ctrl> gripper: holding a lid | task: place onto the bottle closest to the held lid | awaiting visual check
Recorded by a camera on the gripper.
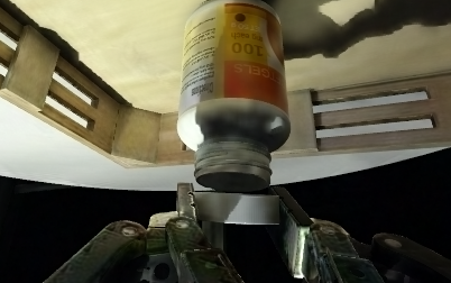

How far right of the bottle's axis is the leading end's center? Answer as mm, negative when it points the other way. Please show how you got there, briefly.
Leading end at [232, 193], bottle at [232, 182]
Gap along the axis ≈ 6.0 mm
Pushed straight on, it lands at [232, 180]
Its miss has a component of 0.6 px right
Scale that way ≈ 2.19 px/mm
Offset = 0.6 / 2.19 = 0.3 mm
=> 0.3
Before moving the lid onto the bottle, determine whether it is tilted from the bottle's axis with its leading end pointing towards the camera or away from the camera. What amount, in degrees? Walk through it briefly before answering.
If it were straight, the lid would be seen about 76° from end-on
It's seen about 89° from end-on
Its rear end leans 89 - 76 = 13° away from the camera, so its leading end points towards the camera
=> Towards, 13 deg
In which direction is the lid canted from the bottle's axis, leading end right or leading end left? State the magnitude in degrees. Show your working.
Leading end at [232, 193]
10 mm back along its center line: [233, 217]
If it were straight, that would be at [233, 216]
The difference has a component of 0.2 px right
At about 2.31 px/mm, that's 0.2 / 2.31 = 0.1 mm
Its rear end leans asin(0.1 / 10) = 1° that way, so its leading end points left
=> Left, 1 deg
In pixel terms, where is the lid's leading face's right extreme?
[278, 195]
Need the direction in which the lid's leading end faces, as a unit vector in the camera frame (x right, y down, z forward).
[0.04, -0.96, 0.27]
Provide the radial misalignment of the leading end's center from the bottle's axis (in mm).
3.2 mm
